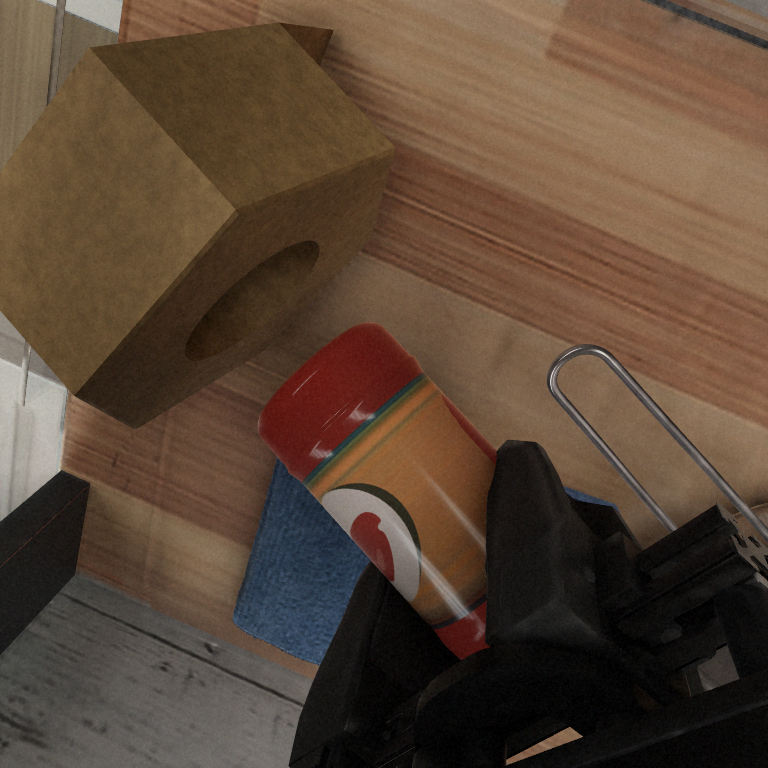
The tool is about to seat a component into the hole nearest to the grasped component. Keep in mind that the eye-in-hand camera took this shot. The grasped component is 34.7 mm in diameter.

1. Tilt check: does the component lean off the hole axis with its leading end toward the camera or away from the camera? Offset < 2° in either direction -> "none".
none
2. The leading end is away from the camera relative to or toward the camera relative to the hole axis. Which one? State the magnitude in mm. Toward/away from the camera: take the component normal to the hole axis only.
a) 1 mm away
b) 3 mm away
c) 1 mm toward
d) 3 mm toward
d
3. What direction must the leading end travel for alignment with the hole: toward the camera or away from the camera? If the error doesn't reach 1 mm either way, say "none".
Away
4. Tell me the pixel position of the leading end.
(312, 370)
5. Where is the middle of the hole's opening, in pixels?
(254, 302)
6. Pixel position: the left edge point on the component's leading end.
(254, 422)
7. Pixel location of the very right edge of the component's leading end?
(369, 318)
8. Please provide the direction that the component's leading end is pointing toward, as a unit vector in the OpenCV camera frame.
[-0.67, -0.74, 0.07]
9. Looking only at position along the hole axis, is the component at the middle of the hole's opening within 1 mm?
No
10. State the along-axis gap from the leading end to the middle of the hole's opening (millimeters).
19 mm
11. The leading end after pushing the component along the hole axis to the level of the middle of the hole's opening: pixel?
(250, 301)
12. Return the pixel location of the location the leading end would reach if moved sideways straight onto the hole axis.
(315, 370)
